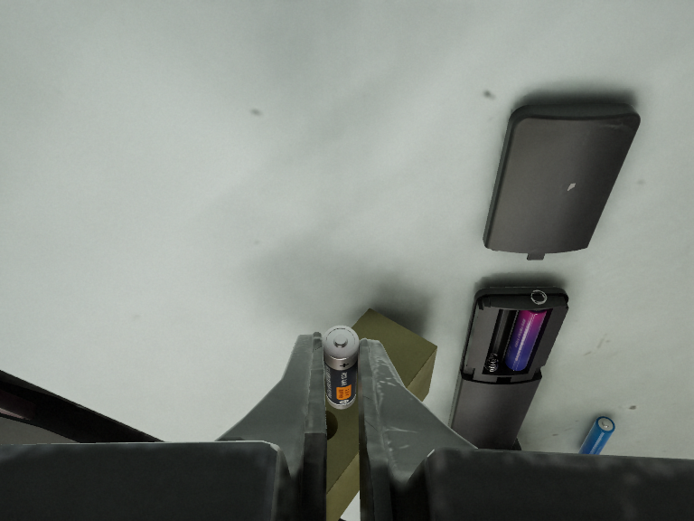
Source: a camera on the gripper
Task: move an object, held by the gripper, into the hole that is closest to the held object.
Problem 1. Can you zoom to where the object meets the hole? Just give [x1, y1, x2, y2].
[280, 300, 470, 490]
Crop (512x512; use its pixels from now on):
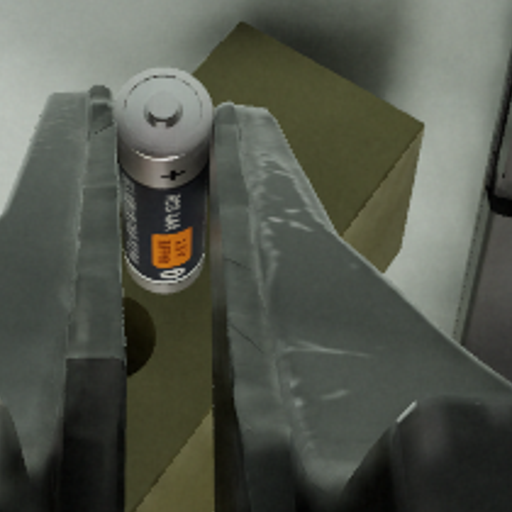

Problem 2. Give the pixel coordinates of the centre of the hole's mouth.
x=109, y=336

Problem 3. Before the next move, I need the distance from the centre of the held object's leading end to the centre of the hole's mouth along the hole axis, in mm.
20.9 mm

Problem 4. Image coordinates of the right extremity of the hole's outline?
x=155, y=332

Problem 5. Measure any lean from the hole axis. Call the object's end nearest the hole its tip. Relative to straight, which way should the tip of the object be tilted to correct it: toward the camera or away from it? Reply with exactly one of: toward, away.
toward

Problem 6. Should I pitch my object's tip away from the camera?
No.

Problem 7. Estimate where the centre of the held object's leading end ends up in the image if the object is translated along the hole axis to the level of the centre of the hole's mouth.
x=167, y=334

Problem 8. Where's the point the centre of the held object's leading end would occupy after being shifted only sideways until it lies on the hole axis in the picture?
x=101, y=258

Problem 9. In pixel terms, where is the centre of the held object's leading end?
x=164, y=255

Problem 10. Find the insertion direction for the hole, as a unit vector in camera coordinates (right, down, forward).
[0.01, 0.70, 0.71]

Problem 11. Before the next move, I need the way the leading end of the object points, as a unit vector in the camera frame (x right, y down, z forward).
[-0.01, 0.56, 0.83]

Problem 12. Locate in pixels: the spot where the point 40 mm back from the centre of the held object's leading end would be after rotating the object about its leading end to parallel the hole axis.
x=157, y=58

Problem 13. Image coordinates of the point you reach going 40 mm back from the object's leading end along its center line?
x=163, y=121
